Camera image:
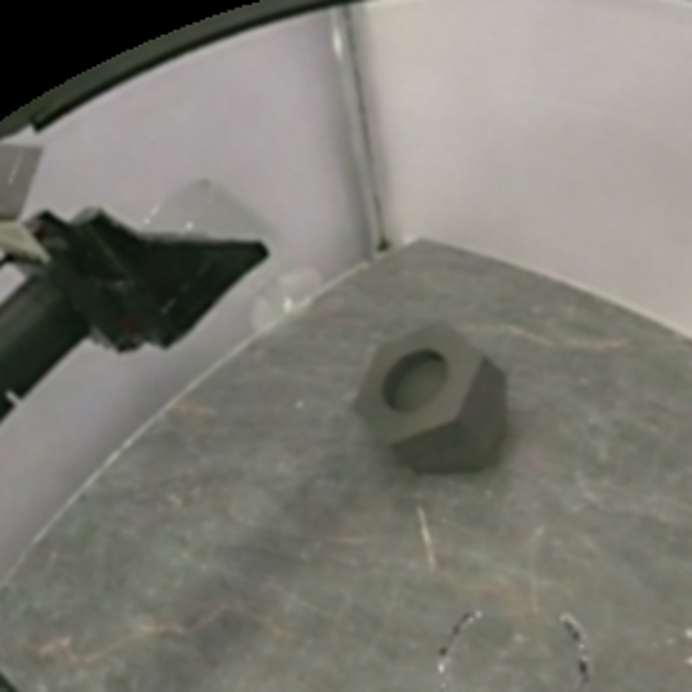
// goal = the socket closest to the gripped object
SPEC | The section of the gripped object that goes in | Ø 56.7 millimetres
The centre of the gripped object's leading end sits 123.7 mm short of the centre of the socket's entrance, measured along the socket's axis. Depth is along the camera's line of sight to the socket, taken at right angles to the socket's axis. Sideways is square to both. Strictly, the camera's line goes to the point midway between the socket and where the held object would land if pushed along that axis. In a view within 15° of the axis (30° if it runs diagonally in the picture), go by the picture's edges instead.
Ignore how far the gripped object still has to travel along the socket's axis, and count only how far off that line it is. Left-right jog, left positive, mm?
-3 mm
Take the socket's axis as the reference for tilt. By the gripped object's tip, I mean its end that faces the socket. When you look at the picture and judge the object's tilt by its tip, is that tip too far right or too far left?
The tip is too far left.
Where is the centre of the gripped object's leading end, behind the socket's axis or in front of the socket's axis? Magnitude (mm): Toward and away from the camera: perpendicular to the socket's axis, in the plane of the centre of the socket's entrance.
Can't tell exactly from this view: probably between 22 mm behind and 34 mm behind. I'd look again from closer, or from another side.
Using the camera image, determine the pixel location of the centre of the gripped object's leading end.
[287, 301]
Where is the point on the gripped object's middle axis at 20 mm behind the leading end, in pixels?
[269, 287]
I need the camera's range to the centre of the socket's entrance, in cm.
57.0 cm
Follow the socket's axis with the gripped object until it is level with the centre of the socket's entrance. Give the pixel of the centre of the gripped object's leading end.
[388, 367]
